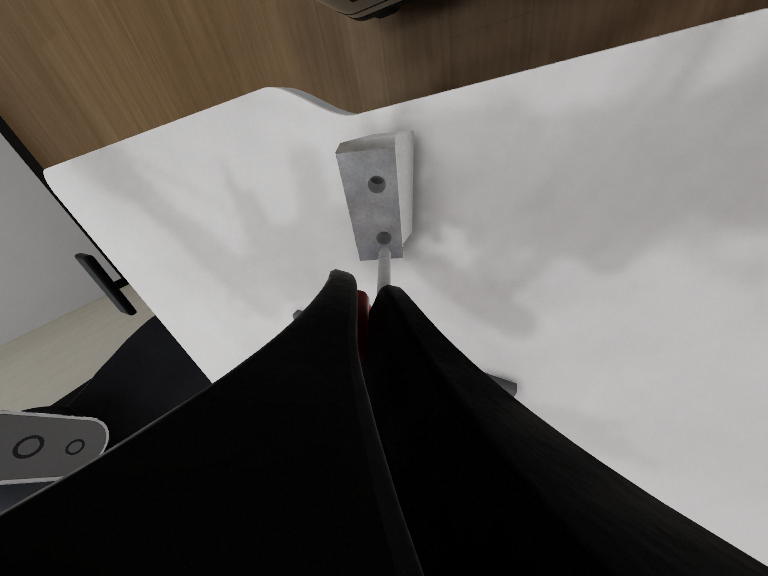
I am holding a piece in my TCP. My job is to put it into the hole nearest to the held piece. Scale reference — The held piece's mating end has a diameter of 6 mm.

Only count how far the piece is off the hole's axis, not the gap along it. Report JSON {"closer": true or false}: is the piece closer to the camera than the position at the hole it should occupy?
{"closer": true}
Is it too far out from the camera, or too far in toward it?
Too far in toward the camera, 2.0 mm.
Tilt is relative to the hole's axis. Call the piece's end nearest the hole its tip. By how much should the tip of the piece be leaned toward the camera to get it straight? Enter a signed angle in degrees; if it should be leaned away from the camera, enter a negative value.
-5.1°
